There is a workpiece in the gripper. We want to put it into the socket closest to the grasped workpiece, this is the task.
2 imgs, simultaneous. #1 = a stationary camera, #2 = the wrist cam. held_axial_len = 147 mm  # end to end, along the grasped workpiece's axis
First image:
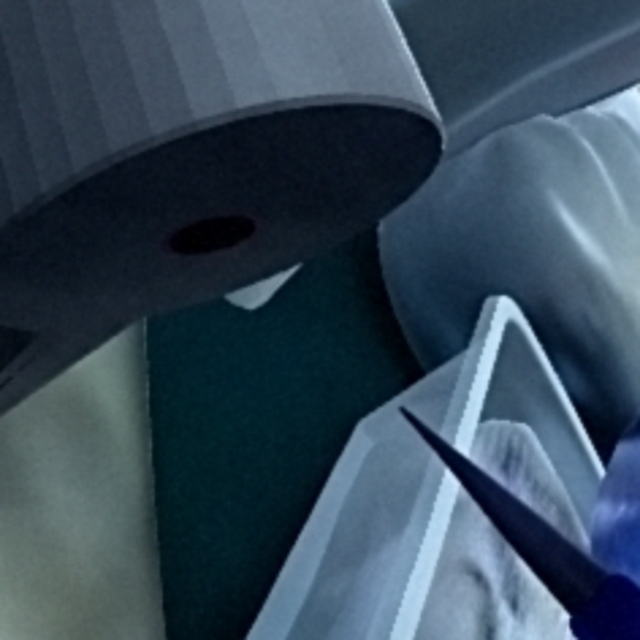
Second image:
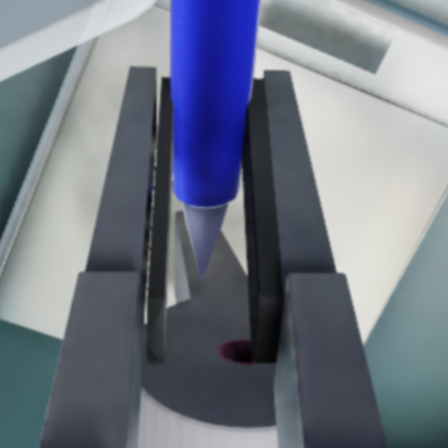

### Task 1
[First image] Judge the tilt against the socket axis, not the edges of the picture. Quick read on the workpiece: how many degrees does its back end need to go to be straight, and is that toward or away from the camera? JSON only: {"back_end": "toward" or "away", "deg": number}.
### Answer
{"back_end": "away", "deg": 15}
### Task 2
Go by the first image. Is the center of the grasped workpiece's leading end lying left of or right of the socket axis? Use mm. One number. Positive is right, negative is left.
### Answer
10.8
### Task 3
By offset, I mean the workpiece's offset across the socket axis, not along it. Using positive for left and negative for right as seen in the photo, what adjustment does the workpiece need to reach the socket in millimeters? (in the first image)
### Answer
+10.8 mm
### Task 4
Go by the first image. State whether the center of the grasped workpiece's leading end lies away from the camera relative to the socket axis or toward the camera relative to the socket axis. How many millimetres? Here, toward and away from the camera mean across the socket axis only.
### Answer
Away, 4.3 mm
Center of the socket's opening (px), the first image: [213, 235]
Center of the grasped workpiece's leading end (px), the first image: [399, 406]
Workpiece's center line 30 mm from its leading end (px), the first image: [629, 631]
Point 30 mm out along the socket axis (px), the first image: [324, 540]
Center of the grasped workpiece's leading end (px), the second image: [201, 278]
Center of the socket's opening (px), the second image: [245, 351]
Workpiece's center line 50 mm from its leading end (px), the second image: [211, 92]
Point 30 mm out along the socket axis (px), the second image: [251, 218]
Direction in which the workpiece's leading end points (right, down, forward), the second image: [-0.09, 0.68, 0.72]
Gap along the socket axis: 20.9 mm
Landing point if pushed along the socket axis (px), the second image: [199, 373]
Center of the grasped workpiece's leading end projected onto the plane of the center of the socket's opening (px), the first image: [323, 209]
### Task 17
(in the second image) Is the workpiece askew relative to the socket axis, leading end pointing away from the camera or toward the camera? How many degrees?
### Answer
Away, 27°
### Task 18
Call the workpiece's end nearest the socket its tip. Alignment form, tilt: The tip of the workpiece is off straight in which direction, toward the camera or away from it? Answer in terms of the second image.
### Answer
The tip is off straight by 27° away from the camera.
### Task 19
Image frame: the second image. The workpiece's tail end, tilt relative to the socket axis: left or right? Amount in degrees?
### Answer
Right, 2°
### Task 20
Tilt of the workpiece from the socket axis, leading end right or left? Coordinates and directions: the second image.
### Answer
Left
